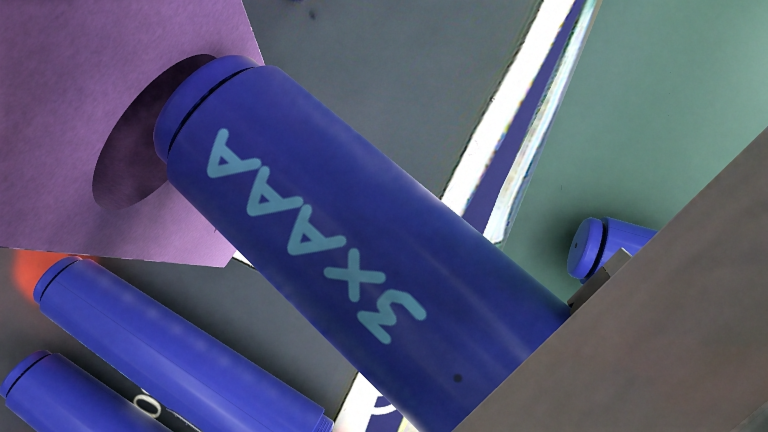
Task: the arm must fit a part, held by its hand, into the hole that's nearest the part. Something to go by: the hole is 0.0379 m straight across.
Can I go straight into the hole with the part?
No. Tilt the part's back end 7° toward the top of the picture and 4° away from the viewer, pivoting on its leading end. Move the part 0.0096 m toward the bottom of the picture. Then push it straight in.
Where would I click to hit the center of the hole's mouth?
(164, 134)
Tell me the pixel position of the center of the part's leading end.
(201, 102)
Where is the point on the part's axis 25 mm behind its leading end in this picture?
(289, 182)
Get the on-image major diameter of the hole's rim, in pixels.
188
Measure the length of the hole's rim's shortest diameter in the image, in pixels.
78
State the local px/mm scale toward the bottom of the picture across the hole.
4.9
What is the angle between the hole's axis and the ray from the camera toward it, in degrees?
68
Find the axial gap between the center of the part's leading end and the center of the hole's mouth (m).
0.0021
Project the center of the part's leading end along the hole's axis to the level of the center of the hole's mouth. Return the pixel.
(192, 97)
